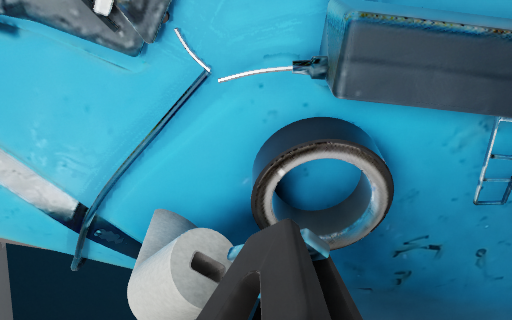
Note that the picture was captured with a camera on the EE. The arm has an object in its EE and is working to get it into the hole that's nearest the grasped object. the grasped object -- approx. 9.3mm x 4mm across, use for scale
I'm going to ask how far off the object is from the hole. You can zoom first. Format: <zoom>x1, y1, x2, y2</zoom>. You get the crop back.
<zoom>160, 130, 350, 320</zoom>
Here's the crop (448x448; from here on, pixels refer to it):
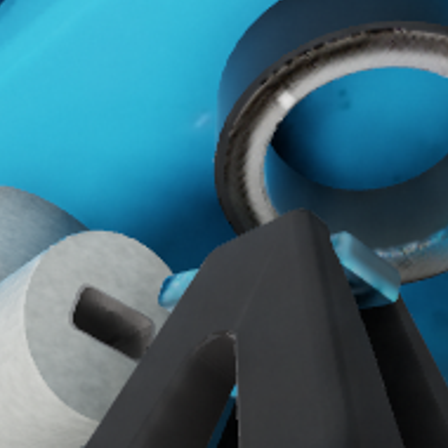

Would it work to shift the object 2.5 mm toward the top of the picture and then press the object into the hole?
No. Tilt the object's tail end 10 deg toward the top of the picture, pivoting on its leading end. Then make that move, and guide it straight in.
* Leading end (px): [185, 307]
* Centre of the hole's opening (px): [113, 323]
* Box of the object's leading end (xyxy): [151, 274, 217, 340]
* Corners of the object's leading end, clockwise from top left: [162, 274], [217, 310], [208, 340], [151, 304]
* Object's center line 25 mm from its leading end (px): [342, 274]
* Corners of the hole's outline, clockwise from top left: [84, 283], [154, 322], [142, 363], [69, 324]
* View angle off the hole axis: 34 deg
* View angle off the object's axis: 40 deg
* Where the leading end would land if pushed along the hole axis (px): [119, 342]
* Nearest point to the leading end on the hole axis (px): [178, 287]
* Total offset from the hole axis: 2.5 mm
